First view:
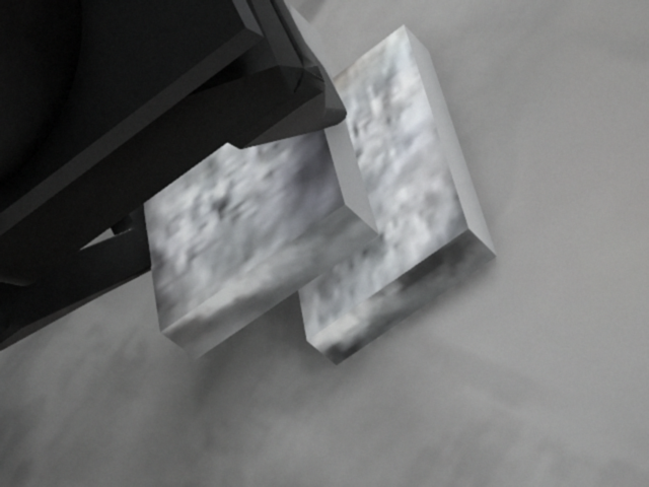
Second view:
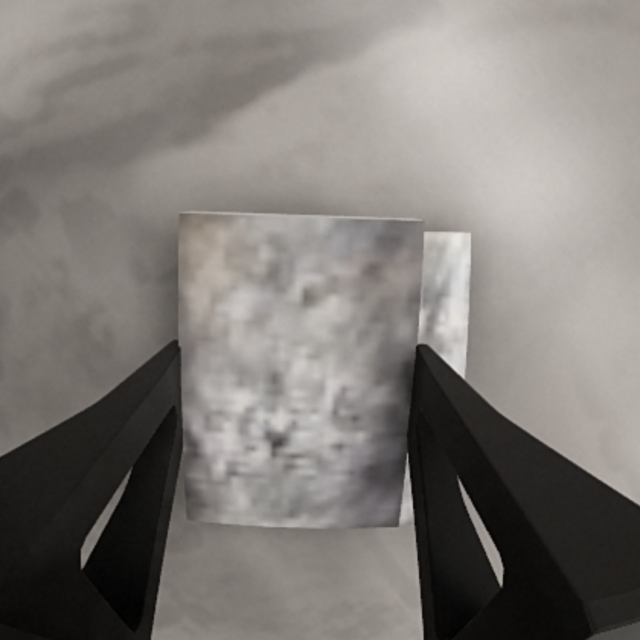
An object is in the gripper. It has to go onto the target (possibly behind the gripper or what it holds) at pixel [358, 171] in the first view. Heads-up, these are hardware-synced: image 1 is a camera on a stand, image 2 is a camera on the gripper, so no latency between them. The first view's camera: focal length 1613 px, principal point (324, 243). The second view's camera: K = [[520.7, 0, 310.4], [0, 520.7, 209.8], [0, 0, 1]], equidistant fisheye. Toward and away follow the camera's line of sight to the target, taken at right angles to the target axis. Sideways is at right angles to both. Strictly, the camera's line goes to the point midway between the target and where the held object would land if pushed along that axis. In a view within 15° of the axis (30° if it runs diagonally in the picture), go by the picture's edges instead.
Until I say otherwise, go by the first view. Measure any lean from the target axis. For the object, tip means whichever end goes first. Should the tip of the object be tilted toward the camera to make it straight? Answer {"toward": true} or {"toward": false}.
{"toward": true}

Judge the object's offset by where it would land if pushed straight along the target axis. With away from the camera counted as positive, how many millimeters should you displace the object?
-13.8 mm

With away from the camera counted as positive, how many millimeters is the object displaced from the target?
13.8 mm

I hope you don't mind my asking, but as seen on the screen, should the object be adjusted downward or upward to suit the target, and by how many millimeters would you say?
Upward, 17.8 mm

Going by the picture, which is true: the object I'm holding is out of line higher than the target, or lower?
lower

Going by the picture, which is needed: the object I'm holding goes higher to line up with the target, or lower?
higher
